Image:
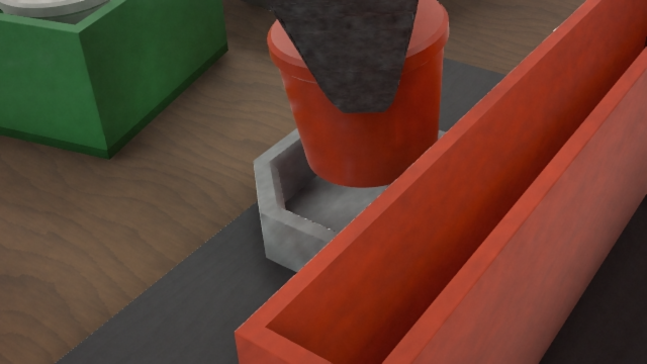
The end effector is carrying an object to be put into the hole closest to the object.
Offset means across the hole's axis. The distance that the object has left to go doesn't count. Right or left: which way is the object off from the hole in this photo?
It's off to the right.
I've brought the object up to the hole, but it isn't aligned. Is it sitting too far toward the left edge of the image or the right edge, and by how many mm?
The right edge, 1.7 mm
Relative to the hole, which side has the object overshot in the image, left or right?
Right
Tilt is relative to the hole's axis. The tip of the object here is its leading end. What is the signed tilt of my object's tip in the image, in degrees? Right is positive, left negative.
5°
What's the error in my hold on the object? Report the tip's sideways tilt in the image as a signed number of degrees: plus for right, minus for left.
5°
